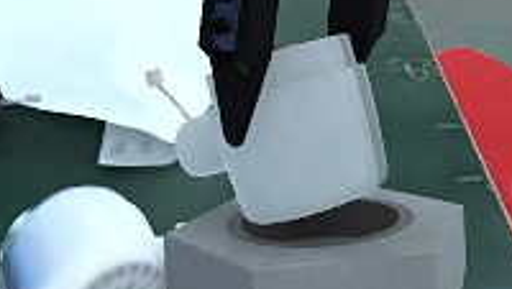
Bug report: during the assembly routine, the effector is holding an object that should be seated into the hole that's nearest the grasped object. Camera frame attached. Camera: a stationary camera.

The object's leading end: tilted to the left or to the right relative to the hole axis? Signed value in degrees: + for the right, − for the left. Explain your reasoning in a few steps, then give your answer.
Leading end at (319, 200)
50 mm back along its center line: (281, 69)
If it were straight, that would be at (314, 63)
The difference has a component of 33.9 px to the left
At about 2.73 px/mm, that's 33.9 / 2.73 = 12.4 mm
Its tail end leans asin(12.4 / 50) = 14° that way, so its leading end points to the right
=> 14

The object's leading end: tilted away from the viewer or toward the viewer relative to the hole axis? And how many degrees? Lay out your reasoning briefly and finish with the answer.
If it were straight, the object would be seen about 76° from end-on
It's seen about 81° from end-on
Its tail end leans 81 - 76 = 5° away from the viewer, so its leading end points toward the viewer
=> 5 degrees toward

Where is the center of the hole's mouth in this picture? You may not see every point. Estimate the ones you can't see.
(320, 218)

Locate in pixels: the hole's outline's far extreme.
(319, 198)

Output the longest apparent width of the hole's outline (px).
160

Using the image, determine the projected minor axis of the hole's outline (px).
44

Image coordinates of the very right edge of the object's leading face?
(386, 179)

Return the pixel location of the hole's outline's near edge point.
(321, 242)

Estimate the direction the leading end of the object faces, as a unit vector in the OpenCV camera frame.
[0.29, 0.96, -0.07]

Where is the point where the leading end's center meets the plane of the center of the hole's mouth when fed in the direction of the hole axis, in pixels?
(320, 218)

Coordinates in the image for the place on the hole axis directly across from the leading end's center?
(320, 200)
